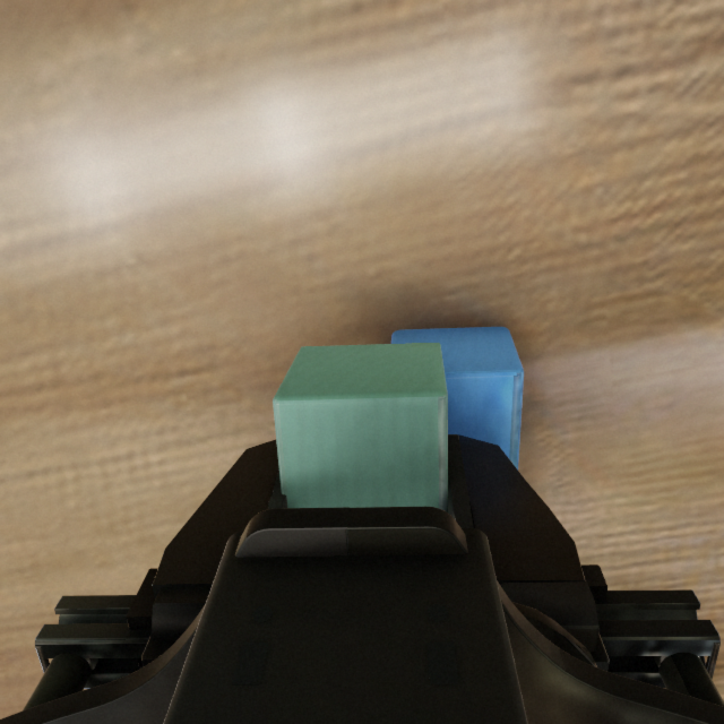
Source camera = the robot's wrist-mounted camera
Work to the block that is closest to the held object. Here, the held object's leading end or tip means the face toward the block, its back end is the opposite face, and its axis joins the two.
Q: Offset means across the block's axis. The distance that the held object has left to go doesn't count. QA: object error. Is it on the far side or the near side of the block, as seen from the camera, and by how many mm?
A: Near side, 7.5 mm

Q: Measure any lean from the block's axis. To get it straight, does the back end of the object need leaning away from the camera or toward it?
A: Away from the camera

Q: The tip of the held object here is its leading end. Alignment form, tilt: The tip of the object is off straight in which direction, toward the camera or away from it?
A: The tip is off straight by 4° away from the camera.

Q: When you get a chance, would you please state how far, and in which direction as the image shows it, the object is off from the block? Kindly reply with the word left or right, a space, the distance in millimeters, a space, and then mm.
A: left 18.1 mm
